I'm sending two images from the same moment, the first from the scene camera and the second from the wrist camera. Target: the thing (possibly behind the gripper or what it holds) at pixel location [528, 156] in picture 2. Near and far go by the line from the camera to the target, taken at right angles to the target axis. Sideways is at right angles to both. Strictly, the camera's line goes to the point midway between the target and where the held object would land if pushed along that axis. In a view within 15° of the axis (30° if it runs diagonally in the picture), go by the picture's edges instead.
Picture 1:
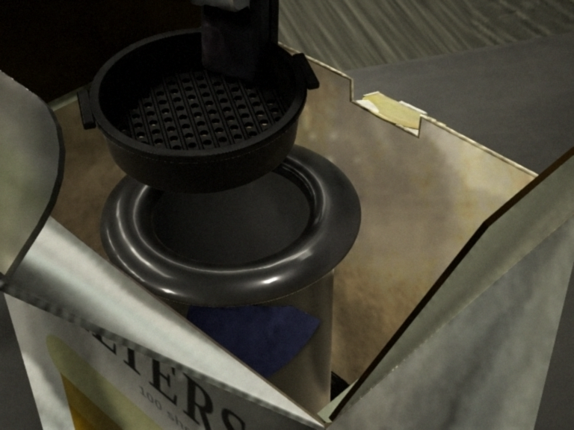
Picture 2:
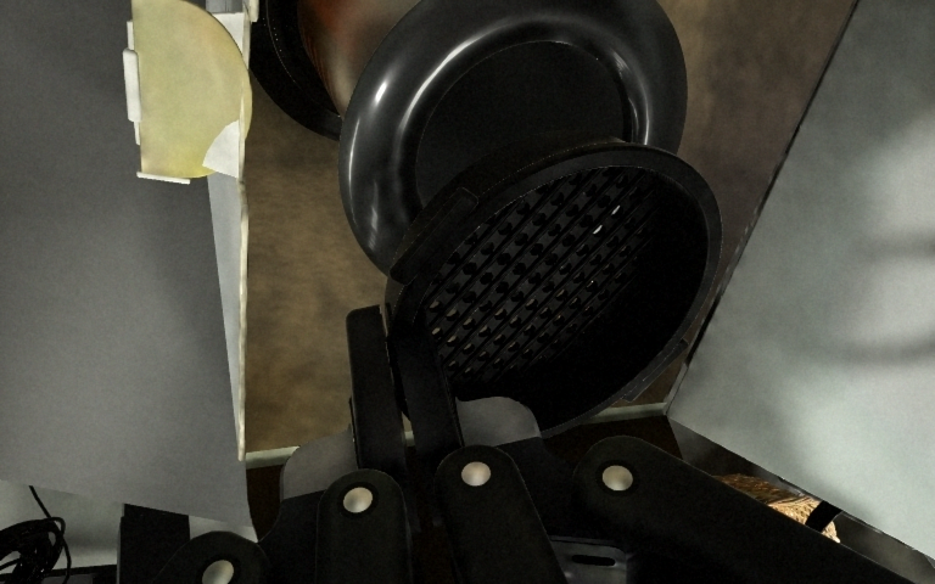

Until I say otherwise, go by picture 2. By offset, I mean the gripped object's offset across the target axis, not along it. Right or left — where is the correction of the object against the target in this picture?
Right

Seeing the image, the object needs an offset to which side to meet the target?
The right

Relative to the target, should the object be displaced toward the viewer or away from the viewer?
Toward the viewer

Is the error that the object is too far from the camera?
Yes

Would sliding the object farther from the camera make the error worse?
Yes
